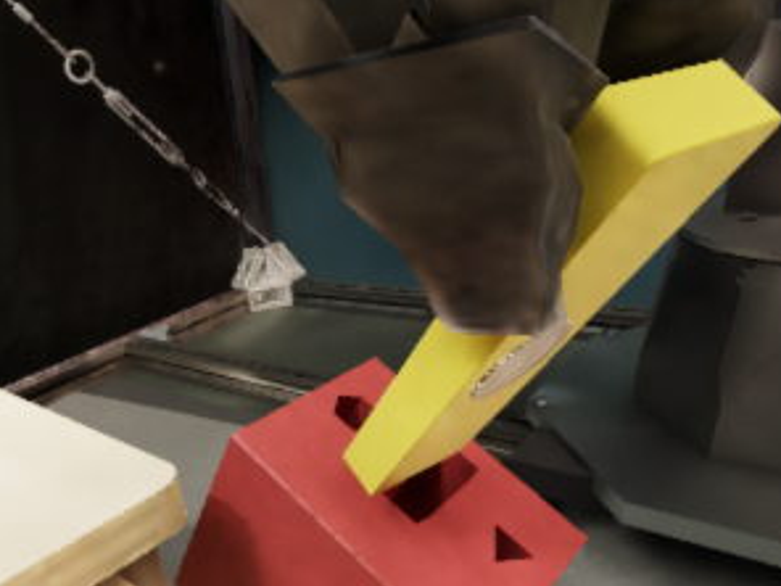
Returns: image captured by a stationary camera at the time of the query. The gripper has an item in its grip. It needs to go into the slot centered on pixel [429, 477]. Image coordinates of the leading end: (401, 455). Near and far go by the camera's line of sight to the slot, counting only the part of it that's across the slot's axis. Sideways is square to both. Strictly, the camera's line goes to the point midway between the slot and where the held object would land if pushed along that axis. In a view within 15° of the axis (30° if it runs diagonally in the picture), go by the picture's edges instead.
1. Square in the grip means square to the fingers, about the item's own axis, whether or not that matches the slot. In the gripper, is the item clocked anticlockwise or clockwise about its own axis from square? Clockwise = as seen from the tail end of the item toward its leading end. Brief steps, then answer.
Across its leading end, its midline runs from (388, 436) to (416, 474)
Square in the fingers, that would run from (385, 438) to (419, 472)
So it's rolled about 11° clockwise
=> clockwise

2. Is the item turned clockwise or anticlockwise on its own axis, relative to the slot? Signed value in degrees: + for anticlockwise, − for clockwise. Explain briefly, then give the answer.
Across its leading end, its midline runs from (388, 436) to (416, 474)
Matched to the slot, that would run from (385, 437) to (418, 472)
So it's rolled about 10° clockwise
=> -10

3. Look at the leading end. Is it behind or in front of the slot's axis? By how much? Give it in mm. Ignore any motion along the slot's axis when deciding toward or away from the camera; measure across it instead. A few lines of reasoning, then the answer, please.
Leading end at (401, 455), slot at (429, 477)
Gap along the axis ≈ 9.1 mm
Pushed straight in, it lands at (382, 482)
Its miss has a component of 31.6 px toward the viewer
Scale that way ≈ 3.08 px/mm
Offset = 31.6 / 3.08 = 10.3 mm
=> in front, 10.3 mm

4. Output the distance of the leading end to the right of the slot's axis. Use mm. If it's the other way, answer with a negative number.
-7.4

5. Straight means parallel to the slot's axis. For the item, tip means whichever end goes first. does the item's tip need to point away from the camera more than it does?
no

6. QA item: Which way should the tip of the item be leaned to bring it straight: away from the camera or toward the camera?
The tip should be leaned 13° toward the camera.

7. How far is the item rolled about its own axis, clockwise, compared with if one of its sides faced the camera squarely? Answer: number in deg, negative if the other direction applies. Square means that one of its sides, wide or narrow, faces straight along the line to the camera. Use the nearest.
19

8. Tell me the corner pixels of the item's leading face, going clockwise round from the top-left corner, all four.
(340, 459), (432, 414), (460, 450), (368, 500)

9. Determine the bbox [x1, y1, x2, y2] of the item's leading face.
[340, 414, 460, 500]

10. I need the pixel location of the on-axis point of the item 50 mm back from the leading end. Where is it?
(549, 278)

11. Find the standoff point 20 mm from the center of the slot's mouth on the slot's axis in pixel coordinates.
(478, 415)

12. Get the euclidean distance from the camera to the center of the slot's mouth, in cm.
14.7 cm

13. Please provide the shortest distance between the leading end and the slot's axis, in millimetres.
12.7 mm
